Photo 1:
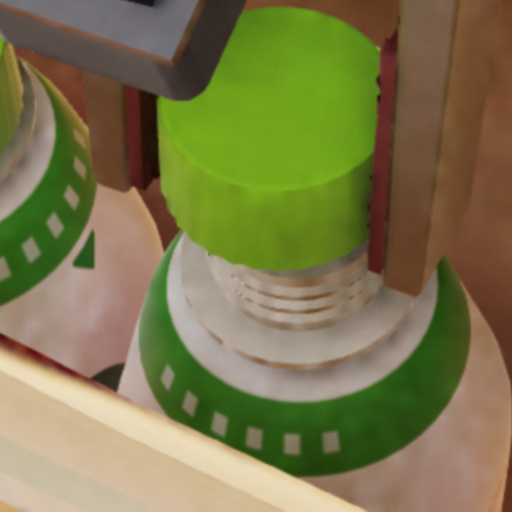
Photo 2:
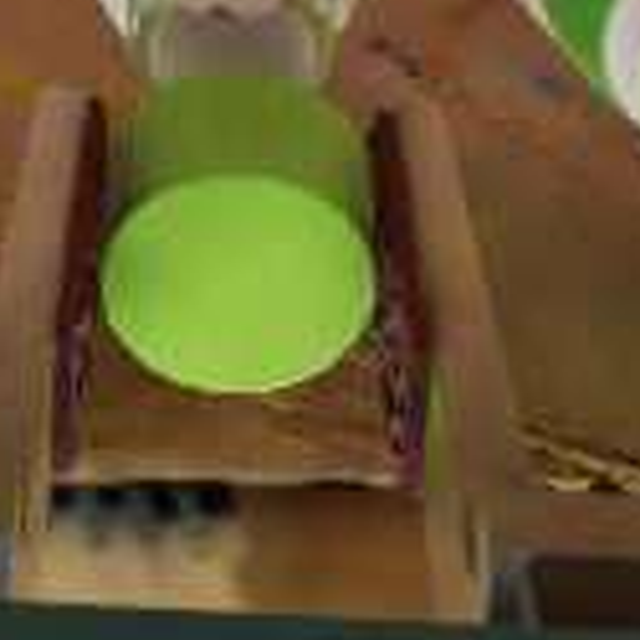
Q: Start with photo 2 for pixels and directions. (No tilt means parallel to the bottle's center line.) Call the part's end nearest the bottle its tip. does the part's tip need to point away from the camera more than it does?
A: no
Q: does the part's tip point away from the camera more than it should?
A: yes
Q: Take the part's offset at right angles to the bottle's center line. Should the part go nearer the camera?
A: Yes
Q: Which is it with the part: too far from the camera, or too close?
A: Too far from the camera, 5.7 mm.
